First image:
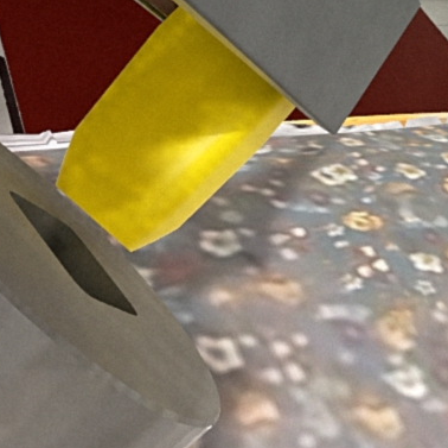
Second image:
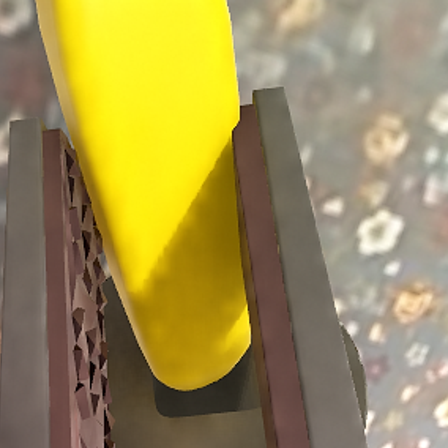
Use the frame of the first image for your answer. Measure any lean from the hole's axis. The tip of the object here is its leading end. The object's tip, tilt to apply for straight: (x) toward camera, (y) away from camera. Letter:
y
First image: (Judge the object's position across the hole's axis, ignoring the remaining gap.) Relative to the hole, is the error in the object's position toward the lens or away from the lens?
Away from the lens
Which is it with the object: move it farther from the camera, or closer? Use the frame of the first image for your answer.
Move it closer to the camera, 1 mm.
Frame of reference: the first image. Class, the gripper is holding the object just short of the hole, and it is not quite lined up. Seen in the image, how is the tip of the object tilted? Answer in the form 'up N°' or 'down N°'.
down 4°
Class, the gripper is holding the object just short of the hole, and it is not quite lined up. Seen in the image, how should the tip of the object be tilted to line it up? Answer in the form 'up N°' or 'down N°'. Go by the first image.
up 4°
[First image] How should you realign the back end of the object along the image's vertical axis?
Tilt it down
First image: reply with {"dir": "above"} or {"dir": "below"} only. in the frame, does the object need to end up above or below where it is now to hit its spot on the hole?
{"dir": "below"}
